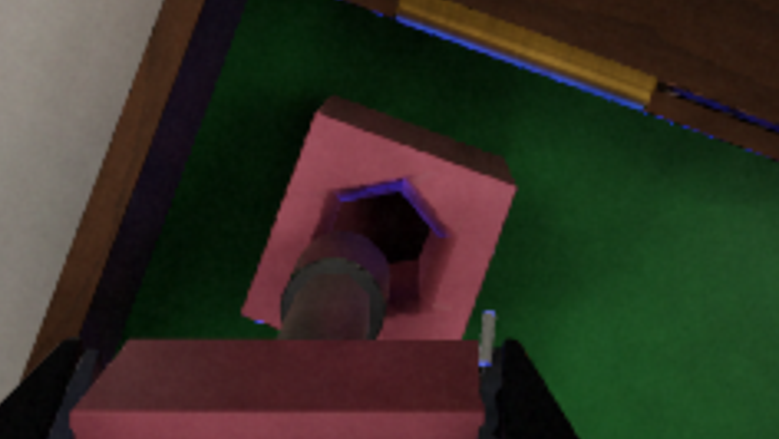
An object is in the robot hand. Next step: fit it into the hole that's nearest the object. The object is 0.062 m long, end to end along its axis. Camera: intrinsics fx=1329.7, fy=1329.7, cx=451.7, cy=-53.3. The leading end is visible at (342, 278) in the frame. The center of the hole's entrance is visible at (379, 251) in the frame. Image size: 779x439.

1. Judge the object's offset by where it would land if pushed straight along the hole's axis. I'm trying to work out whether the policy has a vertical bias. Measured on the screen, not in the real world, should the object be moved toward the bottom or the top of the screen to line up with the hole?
Top
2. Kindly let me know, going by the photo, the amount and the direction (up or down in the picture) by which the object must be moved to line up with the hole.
Up, 2.8 mm
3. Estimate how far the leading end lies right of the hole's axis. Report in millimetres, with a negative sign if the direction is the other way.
-4.3
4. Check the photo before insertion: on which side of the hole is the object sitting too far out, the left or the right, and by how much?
The left, 4.3 mm
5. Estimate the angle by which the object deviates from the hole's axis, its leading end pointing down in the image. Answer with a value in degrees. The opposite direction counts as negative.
-1
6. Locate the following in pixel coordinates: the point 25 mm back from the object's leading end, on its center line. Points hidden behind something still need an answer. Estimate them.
(323, 340)
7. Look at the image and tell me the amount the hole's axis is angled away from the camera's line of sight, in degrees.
12
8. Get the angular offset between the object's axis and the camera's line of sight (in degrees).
14
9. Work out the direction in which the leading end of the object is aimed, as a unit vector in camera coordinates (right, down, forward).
[-0.01, 0.00, 1.00]
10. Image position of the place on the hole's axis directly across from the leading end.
(378, 254)
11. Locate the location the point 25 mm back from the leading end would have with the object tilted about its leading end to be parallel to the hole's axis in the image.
(325, 334)
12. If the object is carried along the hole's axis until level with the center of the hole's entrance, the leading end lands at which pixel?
(343, 275)
